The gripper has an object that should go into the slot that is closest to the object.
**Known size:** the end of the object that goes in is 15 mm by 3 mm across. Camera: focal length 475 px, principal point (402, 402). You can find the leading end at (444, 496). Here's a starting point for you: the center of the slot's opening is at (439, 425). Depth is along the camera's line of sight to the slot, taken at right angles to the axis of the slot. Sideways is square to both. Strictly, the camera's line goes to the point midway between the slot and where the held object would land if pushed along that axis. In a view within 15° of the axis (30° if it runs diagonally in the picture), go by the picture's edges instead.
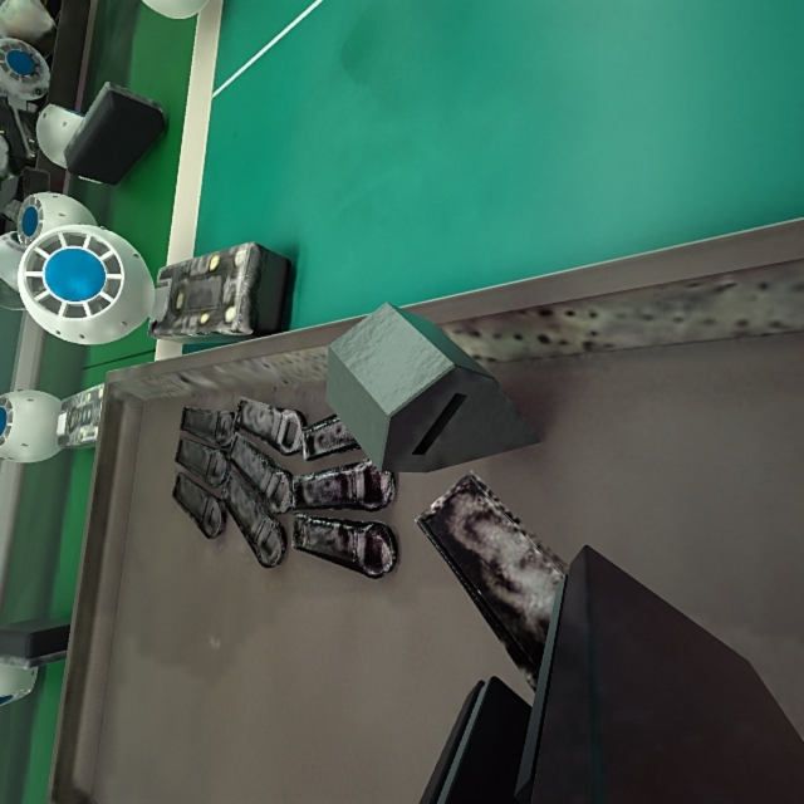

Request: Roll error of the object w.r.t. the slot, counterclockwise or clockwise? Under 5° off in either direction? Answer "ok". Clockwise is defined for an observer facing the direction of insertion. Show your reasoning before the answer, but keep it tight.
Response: Across its leading end, its midline runs from (416, 521) to (473, 470)
Matched to the slot, that would run from (423, 523) to (466, 467)
So it's rolled about 25° clockwise
Answer: Clockwise

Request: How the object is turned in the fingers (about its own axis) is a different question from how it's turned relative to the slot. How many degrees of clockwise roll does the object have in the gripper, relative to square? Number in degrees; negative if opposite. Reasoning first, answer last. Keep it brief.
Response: Across its leading end, its midline runs from (416, 521) to (473, 470)
Square in the fingers, that would run from (423, 523) to (467, 467)
So it's rolled about 23° clockwise
Answer: 23
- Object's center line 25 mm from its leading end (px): (538, 606)
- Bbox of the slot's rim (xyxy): [411, 392, 467, 455]
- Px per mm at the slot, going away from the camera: 2.4
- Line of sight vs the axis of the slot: 60°
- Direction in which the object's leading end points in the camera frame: [-0.56, -0.60, 0.57]
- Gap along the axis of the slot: 12.7 mm
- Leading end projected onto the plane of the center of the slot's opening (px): (407, 451)
